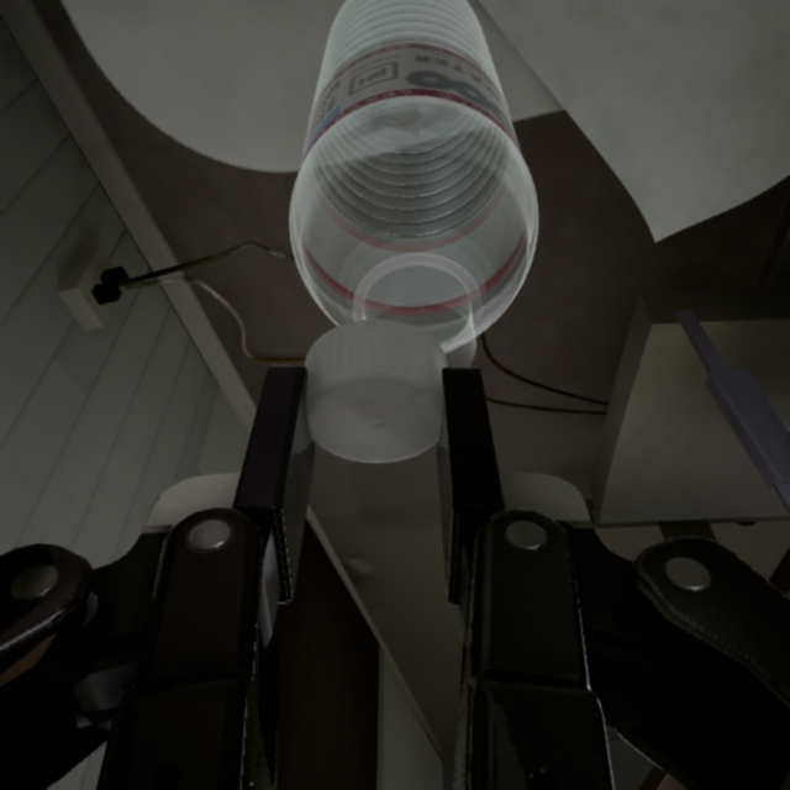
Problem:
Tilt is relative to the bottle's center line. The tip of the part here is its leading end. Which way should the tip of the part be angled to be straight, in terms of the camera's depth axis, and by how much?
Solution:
Away from the camera, 7°

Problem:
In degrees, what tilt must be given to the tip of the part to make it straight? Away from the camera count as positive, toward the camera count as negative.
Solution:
+7°

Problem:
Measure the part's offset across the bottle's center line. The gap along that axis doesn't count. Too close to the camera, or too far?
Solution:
Too close.

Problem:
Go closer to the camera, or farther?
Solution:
Farther.

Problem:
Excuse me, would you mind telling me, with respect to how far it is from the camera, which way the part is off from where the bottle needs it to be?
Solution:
Too near the camera

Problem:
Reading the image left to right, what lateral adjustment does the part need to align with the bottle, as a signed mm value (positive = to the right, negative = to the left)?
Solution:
+8.5 mm
